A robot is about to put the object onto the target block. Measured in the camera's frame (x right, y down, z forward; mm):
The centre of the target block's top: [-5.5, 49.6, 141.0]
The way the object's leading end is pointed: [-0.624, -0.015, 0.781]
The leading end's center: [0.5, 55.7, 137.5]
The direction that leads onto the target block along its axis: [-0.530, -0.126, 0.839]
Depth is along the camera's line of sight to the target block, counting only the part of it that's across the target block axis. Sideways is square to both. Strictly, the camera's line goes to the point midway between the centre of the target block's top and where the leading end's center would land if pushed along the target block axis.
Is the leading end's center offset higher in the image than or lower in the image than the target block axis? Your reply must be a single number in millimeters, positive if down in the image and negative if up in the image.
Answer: 1.6

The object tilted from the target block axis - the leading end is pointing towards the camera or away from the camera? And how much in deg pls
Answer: 0°

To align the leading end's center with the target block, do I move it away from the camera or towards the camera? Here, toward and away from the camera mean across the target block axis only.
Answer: Towards

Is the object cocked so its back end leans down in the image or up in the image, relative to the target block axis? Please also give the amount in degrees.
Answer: 9° up
